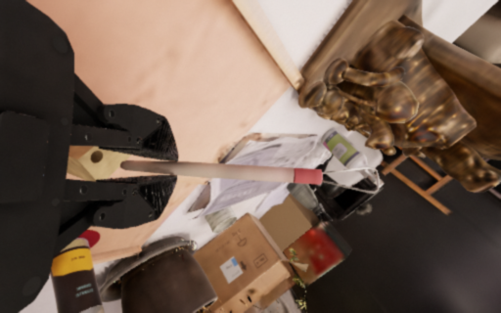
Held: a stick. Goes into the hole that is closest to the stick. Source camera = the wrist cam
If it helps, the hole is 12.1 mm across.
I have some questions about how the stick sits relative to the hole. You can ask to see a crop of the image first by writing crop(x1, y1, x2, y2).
crop(70, 110, 170, 210)
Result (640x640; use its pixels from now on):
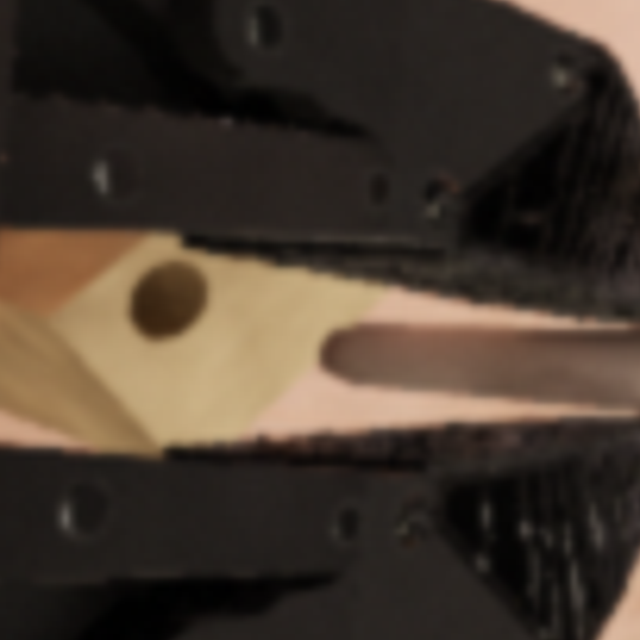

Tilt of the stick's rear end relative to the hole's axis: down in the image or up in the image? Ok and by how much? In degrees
15 deg up

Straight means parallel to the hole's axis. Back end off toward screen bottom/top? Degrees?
Toward screen top, 15°

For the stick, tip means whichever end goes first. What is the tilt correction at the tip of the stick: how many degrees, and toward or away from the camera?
7° away from the camera
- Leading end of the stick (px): x=334, y=352
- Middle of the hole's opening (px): x=169, y=300
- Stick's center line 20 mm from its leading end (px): x=476, y=361
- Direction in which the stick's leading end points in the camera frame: [-1.00, -0.05, 0.07]
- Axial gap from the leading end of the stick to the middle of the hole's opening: 31.7 mm
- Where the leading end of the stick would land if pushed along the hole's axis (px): x=156, y=291
